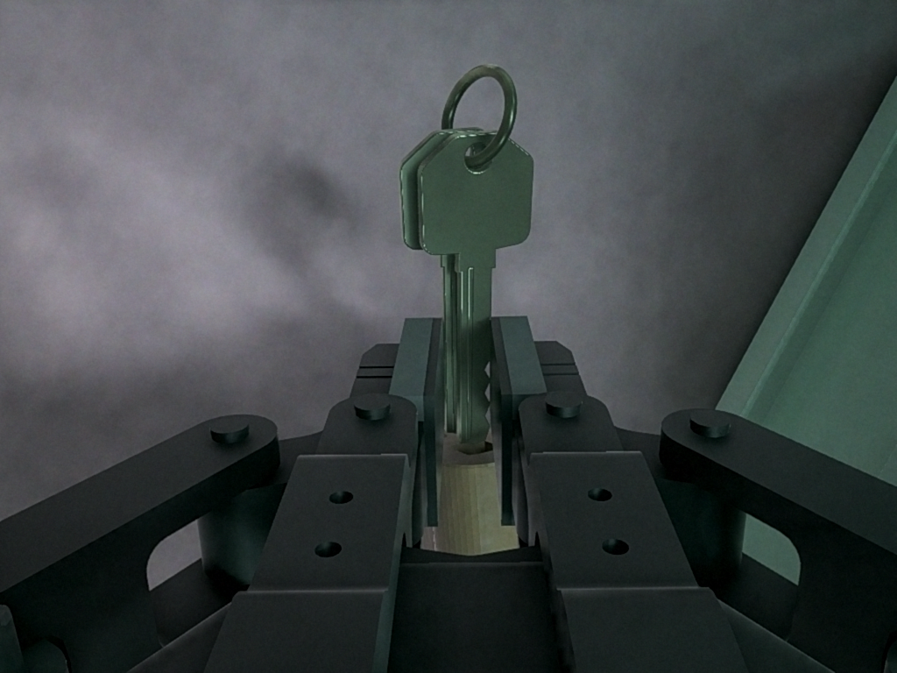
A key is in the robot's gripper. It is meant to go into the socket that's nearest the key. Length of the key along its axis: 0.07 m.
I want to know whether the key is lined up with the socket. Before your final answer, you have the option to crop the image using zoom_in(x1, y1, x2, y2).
zoom_in(380, 290, 570, 480)
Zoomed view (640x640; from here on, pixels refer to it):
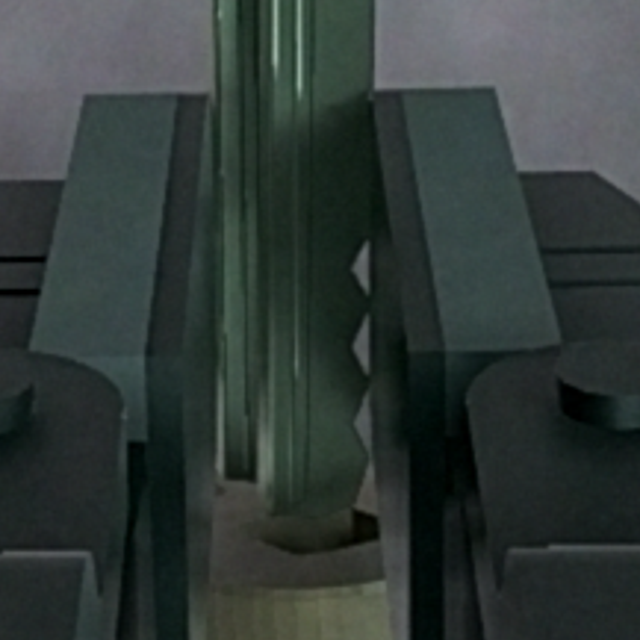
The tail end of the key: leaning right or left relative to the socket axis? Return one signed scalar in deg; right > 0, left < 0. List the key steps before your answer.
Leading end at [287, 496]
20 mm back along its center line: [287, 191]
If it were straight, that would be at [261, 161]
The difference has a component of 22.9 px right
At about 17.93 px/mm, that's 22.9 / 17.93 = 1.3 mm
Its tail end leans asin(1.3 / 20) = 4° that way, so its leading end points left
=> 4
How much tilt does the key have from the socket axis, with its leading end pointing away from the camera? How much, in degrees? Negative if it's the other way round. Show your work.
If it were straight, the key would be seen about 71° from end-on
It's seen about 56° from end-on
Its tail end leans 71 - 56 = 15° closer to the camera, so its leading end points farther from the camera
=> 15
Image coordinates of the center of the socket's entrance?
[321, 529]
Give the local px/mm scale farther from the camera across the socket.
5.9
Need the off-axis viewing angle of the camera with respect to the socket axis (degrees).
70
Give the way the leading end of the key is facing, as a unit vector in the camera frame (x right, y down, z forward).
[0.01, 0.89, 0.45]
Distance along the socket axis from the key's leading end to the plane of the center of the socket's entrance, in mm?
2.1 mm
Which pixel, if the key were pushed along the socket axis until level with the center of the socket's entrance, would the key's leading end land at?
[289, 531]
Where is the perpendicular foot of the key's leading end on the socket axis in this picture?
[318, 494]
